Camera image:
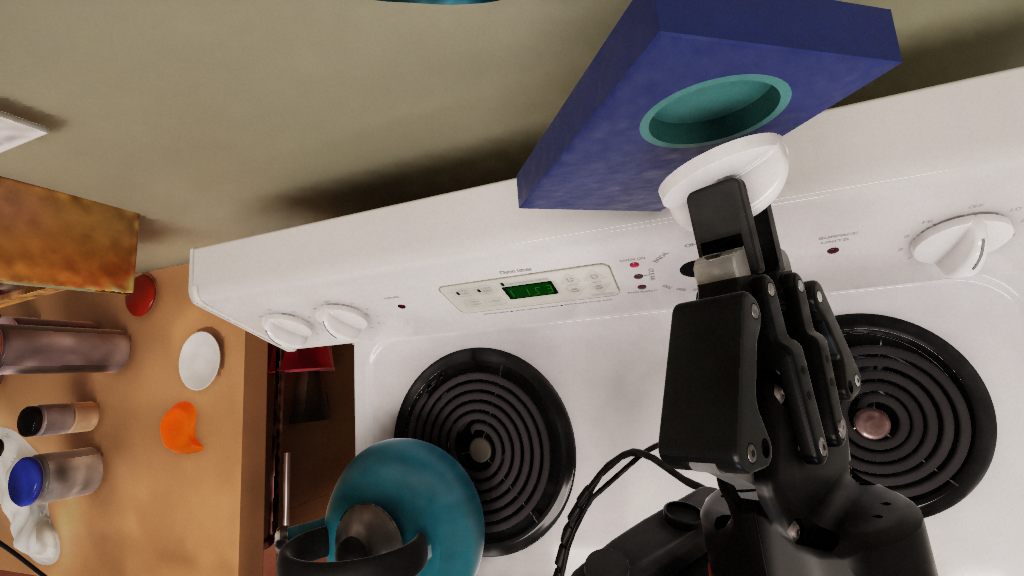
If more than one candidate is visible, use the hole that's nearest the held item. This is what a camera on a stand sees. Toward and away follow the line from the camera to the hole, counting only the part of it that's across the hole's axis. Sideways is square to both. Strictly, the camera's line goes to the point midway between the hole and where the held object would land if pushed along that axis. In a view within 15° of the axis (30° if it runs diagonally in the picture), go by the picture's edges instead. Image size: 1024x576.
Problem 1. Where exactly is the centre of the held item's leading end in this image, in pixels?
(718, 168)

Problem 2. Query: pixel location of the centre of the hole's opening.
(711, 116)

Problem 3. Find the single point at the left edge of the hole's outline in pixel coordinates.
(649, 131)

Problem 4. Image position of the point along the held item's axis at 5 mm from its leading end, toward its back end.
(722, 179)

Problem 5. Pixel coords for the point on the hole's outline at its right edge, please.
(780, 98)

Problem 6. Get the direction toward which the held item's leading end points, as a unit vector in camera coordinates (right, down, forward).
[-0.28, -0.93, 0.23]

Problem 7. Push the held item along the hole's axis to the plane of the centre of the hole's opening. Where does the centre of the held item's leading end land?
(710, 115)
